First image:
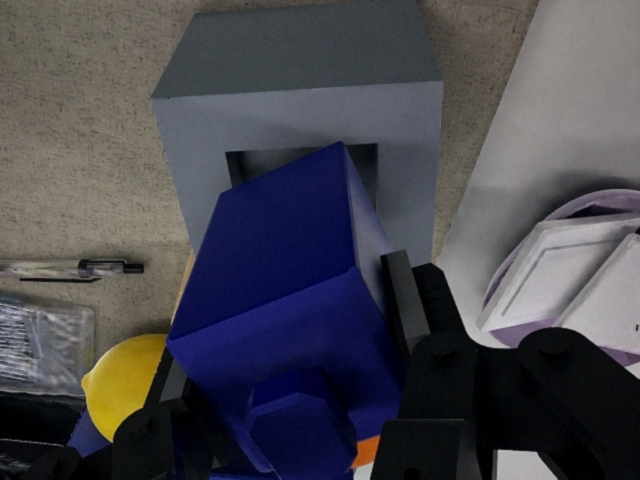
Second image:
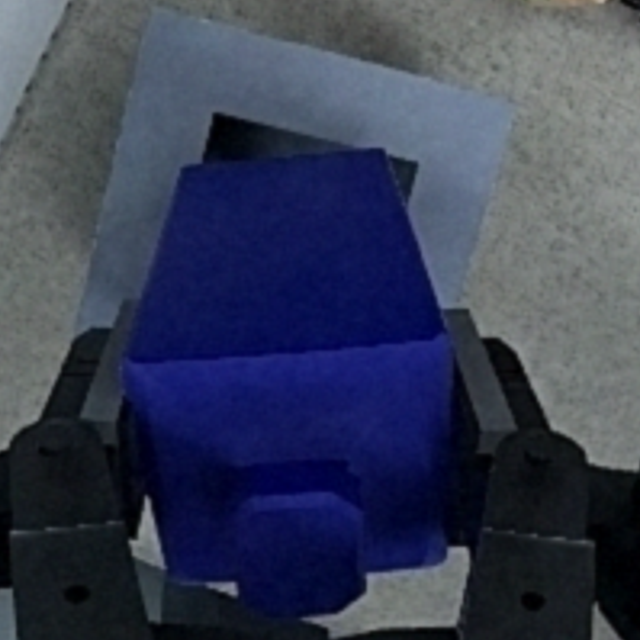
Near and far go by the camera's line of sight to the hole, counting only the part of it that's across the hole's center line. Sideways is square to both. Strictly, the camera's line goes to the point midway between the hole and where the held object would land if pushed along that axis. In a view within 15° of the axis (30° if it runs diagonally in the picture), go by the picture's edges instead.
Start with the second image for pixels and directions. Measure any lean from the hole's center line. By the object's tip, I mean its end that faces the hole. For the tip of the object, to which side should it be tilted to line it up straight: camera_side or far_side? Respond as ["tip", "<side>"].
["tip", "far_side"]

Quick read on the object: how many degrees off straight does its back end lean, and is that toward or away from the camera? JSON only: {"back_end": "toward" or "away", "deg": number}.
{"back_end": "away", "deg": 8}

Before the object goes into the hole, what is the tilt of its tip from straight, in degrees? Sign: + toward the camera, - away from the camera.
+8°

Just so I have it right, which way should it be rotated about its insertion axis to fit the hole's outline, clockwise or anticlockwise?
Clockwise

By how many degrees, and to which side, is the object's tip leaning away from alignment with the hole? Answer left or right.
8 degrees, right

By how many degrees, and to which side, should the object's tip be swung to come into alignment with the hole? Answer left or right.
8 degrees, left

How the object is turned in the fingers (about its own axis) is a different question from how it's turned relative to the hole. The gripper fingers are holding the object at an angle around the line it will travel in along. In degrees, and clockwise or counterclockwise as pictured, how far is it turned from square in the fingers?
7 degrees, counterclockwise

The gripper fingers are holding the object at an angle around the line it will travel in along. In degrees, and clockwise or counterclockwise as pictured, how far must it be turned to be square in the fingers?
7 degrees, clockwise

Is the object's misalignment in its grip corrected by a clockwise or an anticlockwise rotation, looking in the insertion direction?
Clockwise
